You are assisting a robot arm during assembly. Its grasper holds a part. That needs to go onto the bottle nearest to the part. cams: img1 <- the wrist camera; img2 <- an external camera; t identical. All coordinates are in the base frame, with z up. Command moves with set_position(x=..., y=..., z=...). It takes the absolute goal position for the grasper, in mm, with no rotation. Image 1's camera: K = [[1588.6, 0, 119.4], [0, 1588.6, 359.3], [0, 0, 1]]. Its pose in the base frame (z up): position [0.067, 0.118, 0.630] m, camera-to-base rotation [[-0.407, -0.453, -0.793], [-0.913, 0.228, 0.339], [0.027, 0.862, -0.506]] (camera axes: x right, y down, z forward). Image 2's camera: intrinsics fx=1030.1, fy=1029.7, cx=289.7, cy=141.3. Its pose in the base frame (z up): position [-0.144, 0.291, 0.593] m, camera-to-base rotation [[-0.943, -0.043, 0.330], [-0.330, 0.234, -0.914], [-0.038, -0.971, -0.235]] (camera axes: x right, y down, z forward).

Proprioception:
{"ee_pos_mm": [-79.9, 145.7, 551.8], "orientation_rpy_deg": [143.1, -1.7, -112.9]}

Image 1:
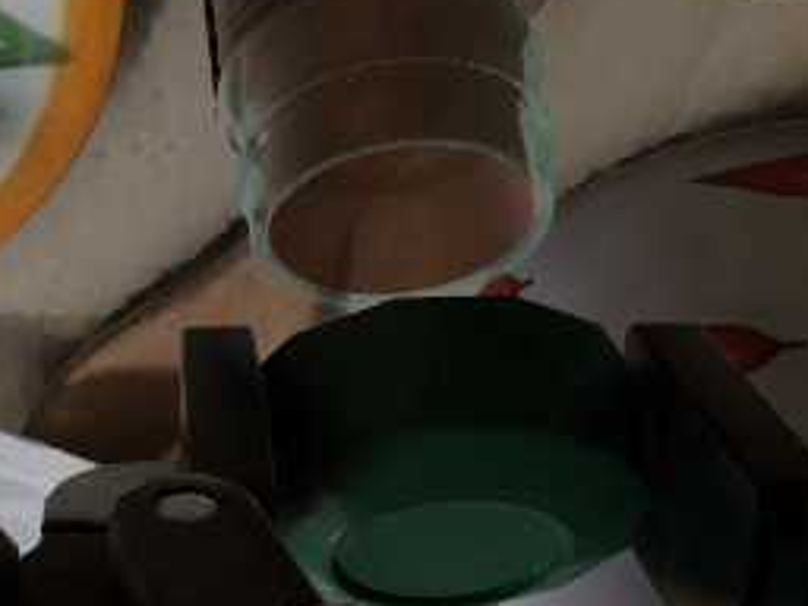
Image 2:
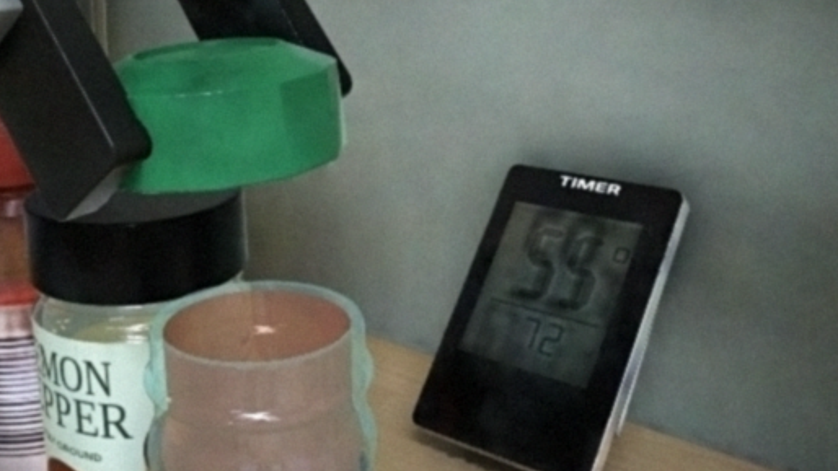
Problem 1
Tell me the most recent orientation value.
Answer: [143.1, -1.7, -112.9]

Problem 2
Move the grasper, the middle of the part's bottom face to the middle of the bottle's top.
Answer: set_position(x=-85.8, y=146.9, z=525.4)
